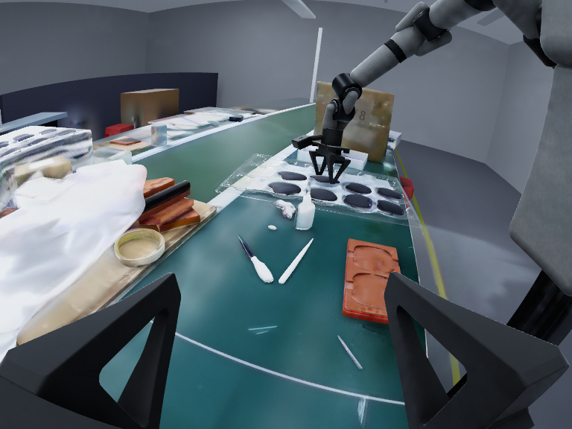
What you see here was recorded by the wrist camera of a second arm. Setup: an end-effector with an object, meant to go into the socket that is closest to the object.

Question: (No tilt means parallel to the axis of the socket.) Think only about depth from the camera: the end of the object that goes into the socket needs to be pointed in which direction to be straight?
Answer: Away from the camera
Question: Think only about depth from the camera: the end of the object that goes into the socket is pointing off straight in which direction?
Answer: Toward the camera
